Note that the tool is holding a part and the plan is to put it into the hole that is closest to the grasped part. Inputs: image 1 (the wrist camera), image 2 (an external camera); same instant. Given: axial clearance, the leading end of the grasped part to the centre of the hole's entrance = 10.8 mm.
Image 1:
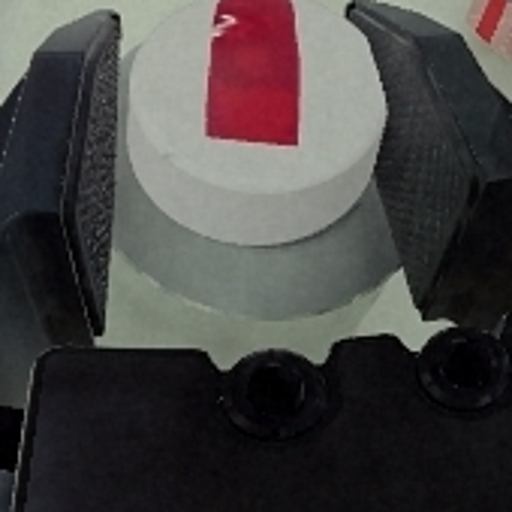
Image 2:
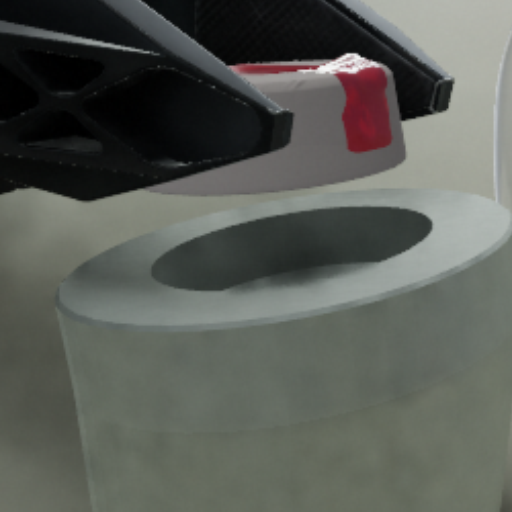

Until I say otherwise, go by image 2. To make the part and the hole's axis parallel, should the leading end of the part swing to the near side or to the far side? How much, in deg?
1° to the far side

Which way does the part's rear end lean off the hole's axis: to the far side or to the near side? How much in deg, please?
1° to the far side

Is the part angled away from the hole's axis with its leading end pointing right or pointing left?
Left

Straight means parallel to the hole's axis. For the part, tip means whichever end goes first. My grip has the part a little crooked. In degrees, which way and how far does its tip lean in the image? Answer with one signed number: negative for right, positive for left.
3°

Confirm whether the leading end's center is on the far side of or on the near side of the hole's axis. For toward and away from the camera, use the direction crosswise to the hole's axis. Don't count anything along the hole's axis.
Far side

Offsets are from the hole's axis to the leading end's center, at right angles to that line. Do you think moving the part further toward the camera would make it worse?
No

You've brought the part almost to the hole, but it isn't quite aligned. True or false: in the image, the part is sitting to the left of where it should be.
True

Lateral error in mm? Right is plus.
-1.4 mm
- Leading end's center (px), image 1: (254, 132)
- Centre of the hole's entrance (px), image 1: (264, 142)
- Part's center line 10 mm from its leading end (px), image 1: (259, 94)
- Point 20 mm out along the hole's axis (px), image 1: (282, 73)
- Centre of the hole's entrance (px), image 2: (295, 243)
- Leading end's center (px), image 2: (273, 167)
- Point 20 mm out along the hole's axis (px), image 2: (274, 112)
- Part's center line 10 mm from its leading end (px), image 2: (267, 102)
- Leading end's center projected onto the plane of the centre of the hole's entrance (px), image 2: (284, 235)
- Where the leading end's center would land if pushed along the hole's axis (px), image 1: (246, 166)

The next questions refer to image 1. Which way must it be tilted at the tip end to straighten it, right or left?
left

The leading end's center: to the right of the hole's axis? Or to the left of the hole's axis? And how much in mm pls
2.1 mm left

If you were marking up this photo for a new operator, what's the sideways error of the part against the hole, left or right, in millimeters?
Left, 2.1 mm
